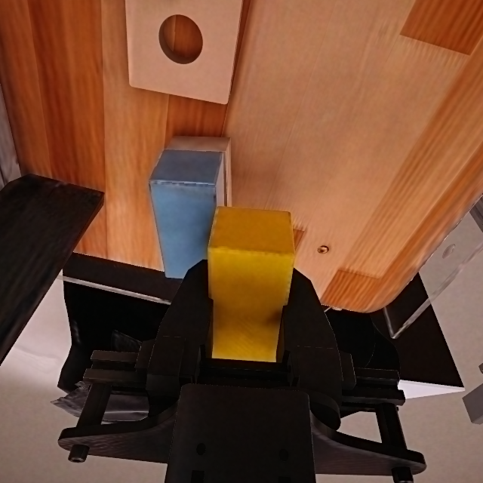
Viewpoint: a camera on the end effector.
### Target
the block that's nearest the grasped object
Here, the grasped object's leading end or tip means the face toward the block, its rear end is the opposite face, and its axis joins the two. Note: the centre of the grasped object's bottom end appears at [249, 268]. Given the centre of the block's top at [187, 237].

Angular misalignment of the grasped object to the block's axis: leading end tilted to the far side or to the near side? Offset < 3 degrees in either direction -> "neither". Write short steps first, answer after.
Leading end at [249, 268]
20 mm back along its center line: [247, 300]
If it were straight, that would be at [246, 305]
The difference has a component of 4.5 px to the near side
At about 1.63 px/mm, that's 4.5 / 1.63 = 2.8 mm
Its rear end leans asin(2.8 / 20) = 8° that way, so its leading end points to the far side
So: Far side

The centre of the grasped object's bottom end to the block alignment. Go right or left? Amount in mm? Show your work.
Leading end at [249, 268], block at [187, 237]
Gap along the axis ≈ 16.3 mm
Pushed straight on, it lands at [251, 242]
Its miss has a component of 64.1 px right
Scale that way ≈ 2.15 px/mm
Offset = 64.1 / 2.15 = 29.8 mm
So: 29.8 mm left

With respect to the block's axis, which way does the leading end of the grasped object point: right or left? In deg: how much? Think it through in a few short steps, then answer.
Leading end at [249, 268]
20 mm back along its center line: [247, 300]
If it were straight, that would be at [246, 305]
The difference has a component of 0.7 px left
At about 2.57 px/mm, that's 0.7 / 2.57 = 0.3 mm
Its rear end leans asin(0.3 / 20) = 1° that way, so its leading end points right
So: 1 degree right

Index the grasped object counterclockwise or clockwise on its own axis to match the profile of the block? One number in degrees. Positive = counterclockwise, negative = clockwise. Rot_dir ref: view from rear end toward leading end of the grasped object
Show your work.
Across its leading end, its midline runs from [216, 265] to [283, 270]
Matched to the block, that would run from [216, 266] to [283, 270]
So it's rolled about 1° clockwise
So: 1
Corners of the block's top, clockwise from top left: [146, 180], [216, 184], [219, 282], [164, 278]
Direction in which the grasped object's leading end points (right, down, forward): [0.06, -0.56, 0.82]
